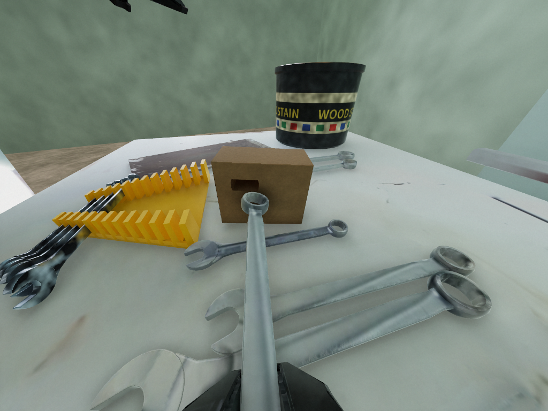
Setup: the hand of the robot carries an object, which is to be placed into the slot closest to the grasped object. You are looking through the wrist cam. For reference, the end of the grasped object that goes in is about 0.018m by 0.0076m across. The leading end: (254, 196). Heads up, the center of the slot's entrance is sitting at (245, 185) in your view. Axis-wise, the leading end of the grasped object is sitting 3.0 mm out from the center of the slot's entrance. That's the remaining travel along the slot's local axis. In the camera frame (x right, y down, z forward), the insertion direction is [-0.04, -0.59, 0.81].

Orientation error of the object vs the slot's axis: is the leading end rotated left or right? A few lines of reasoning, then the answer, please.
Leading end at (254, 196)
50 mm back along its center line: (256, 254)
If it were straight, that would be at (248, 256)
The difference has a component of 7.1 px right
At about 2.23 px/mm, that's 7.1 / 2.23 = 3.2 mm
Its tail end leans asin(3.2 / 50) = 4° that way, so its leading end points left
Final answer: Left
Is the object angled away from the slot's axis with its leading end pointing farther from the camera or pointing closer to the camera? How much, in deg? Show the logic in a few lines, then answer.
If it were straight, the object would be seen about 33° from end-on
It's seen about 31° from end-on
Its tail end leans 33 - 31 = 2° closer to the camera, so its leading end points farther from the camera
Final answer: Farther, 2°
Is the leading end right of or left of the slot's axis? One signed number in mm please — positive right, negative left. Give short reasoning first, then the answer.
Leading end at (254, 196), slot at (245, 185)
Gap along the axis ≈ 3.0 mm
Pushed straight in, it lands at (255, 194)
Its miss has a component of 11.4 px right
Scale that way ≈ 1.44 px/mm
Offset = 11.4 / 1.44 = 7.9 mm
Final answer: 7.9
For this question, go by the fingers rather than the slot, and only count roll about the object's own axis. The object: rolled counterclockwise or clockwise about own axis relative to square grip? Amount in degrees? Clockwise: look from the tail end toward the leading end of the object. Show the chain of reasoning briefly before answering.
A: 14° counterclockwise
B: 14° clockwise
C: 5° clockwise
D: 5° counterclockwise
Across its leading end, its midline runs from (247, 195) to (261, 197)
Square in the fingers, that would run from (247, 196) to (261, 195)
So it's rolled about 14° clockwise
Final answer: B
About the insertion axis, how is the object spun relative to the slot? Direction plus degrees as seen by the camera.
CW 11°
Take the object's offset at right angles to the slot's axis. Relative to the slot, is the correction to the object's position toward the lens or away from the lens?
Toward the lens
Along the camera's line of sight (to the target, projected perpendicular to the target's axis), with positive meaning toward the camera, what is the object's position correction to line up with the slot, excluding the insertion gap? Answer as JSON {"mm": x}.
{"mm": 5.5}
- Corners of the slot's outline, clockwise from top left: (230, 179), (258, 180), (258, 191), (231, 190)
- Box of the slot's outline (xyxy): [230, 179, 258, 191]
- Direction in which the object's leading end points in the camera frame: [-0.11, -0.57, 0.82]
